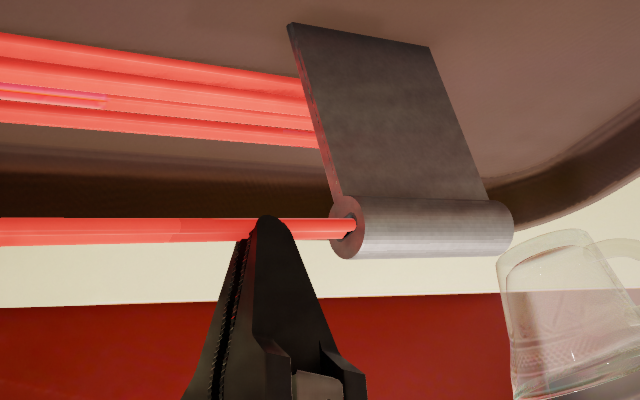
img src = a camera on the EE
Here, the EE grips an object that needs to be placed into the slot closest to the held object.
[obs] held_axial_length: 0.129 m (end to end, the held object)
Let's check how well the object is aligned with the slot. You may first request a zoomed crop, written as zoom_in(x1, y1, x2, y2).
zoom_in(270, 150, 420, 300)
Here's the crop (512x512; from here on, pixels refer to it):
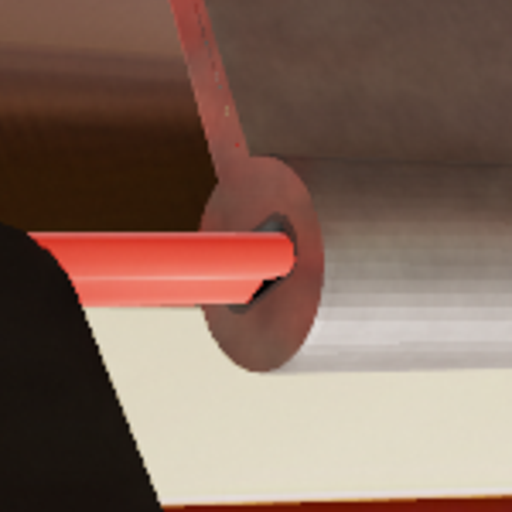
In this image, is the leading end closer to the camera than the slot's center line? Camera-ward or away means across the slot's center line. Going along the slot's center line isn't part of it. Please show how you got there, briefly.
Leading end at (259, 268), slot at (257, 264)
Gap along the axis ≈ 3.0 mm
Pushed straight in, it lands at (298, 268)
Its miss has a component of 40.1 px closer to the camera
Scale that way ≈ 9.29 px/mm
Offset = 40.1 / 9.29 = 4.3 mm
Answer: yes
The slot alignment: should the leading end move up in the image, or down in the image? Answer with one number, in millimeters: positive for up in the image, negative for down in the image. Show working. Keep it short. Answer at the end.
Leading end at (259, 268), slot at (257, 264)
Gap along the axis ≈ 3.0 mm
Pushed straight in, it lands at (298, 268)
Its miss has a component of 4.3 px down in the image
Scale that way ≈ 15.6 px/mm
Offset = 4.3 / 15.6 = 0.3 mm
Answer: 0.3
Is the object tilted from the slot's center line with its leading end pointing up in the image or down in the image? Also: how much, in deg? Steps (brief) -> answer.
Leading end at (259, 268)
10 mm back along its center line: (140, 269)
If it were straight, that would be at (126, 267)
The difference has a component of 1.9 px down in the image
At about 16.55 px/mm, that's 1.9 / 16.55 = 0.1 mm
Its back end leans asin(0.1 / 10) = 1° that way, so its leading end points up in the image
Answer: 1° up
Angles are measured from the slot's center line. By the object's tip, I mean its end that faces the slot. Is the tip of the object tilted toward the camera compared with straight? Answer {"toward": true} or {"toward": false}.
{"toward": false}
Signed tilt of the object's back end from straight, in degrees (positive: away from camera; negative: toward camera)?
-8°
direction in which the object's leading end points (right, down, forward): [0.74, 0.02, 0.67]
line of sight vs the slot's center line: 54°
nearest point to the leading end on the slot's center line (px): (220, 263)
